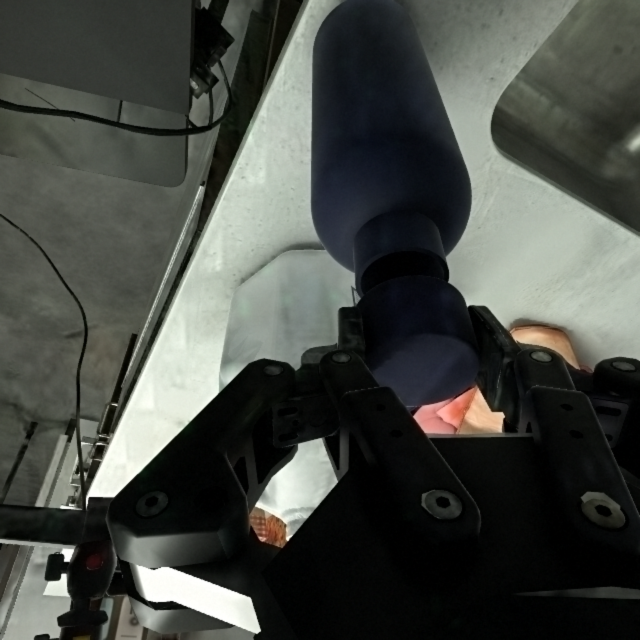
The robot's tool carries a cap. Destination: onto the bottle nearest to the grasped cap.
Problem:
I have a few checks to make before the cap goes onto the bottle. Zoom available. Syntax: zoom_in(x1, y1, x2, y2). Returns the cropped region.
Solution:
zoom_in(310, 250, 530, 470)
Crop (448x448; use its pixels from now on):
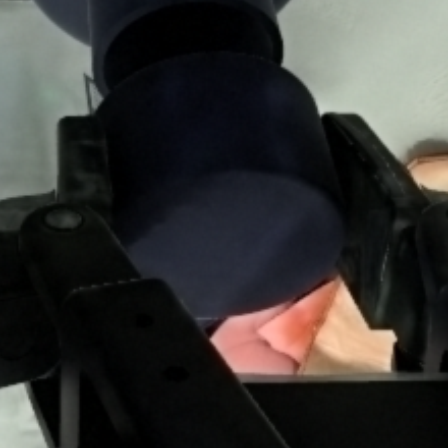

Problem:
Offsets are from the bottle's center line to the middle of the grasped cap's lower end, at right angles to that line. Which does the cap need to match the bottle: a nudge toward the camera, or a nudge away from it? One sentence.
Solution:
It needs a nudge toward the camera.

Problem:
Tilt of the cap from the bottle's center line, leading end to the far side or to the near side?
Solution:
far side

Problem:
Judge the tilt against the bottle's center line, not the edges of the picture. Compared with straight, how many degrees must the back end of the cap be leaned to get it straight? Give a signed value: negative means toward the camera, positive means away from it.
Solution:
+3.9°
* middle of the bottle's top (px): (187, 64)
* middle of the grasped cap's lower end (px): (200, 133)
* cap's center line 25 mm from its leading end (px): (218, 242)
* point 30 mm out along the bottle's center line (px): (207, 190)
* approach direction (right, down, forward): [-0.01, -0.78, 0.63]
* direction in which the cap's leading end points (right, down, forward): [0.01, -0.74, 0.68]

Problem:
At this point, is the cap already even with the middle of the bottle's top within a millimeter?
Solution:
no
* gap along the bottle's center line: 14.2 mm
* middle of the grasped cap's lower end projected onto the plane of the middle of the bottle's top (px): (191, 77)
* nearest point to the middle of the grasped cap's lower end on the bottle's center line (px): (196, 120)
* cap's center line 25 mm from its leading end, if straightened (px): (219, 247)
